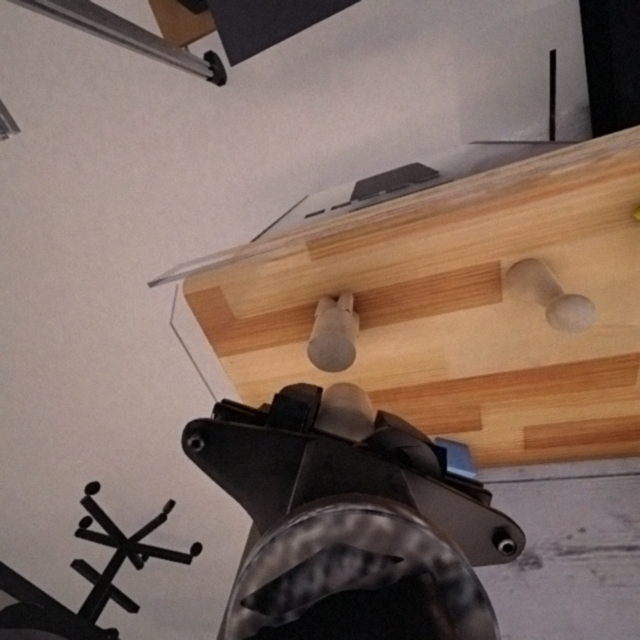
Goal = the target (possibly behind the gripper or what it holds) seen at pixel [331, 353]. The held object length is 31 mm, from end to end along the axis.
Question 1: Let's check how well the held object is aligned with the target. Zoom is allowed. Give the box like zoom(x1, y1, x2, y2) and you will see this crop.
zoom(240, 320, 440, 520)
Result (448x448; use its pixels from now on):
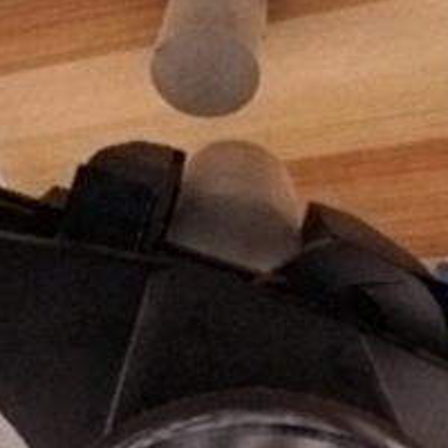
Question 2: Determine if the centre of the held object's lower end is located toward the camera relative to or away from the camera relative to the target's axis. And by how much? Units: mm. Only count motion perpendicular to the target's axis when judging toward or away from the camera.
away, 17.9 mm
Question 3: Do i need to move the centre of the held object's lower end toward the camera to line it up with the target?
yes
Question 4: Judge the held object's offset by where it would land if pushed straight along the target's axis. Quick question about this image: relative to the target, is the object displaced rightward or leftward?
It's displaced rightward.
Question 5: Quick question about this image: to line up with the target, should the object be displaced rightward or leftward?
It should be displaced leftward.
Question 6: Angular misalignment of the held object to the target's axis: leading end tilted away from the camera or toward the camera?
away
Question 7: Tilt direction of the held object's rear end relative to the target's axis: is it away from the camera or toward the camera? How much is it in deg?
toward, 19°
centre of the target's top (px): [204, 74]
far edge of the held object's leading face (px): [227, 249]
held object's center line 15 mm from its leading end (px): [232, 225]
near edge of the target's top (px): [209, 27]
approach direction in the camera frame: [0.14, -0.48, 0.86]
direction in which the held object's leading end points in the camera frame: [0.12, -0.17, 0.98]
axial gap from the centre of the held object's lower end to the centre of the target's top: 22.5 mm
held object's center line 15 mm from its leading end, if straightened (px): [230, 243]
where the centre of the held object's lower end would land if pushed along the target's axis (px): [240, 134]
